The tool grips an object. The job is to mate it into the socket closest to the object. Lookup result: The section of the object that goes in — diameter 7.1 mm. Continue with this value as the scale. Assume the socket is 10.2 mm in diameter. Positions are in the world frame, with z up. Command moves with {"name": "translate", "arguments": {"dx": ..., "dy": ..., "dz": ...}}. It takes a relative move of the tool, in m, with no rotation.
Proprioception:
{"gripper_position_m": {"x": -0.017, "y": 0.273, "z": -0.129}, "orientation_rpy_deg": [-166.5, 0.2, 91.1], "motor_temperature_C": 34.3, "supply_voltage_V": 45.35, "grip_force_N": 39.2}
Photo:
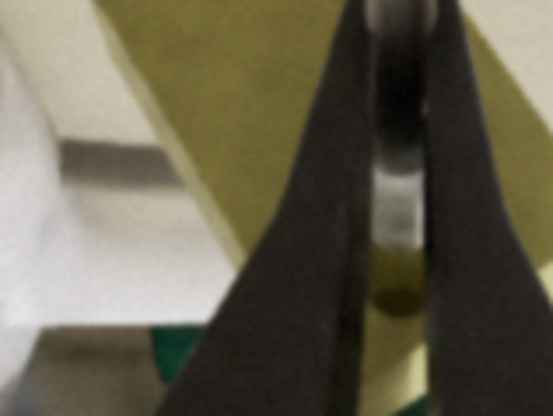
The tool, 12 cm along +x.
{"name": "translate", "arguments": {"dx": 0.120, "dy": 0.000, "dz": 0.000}}
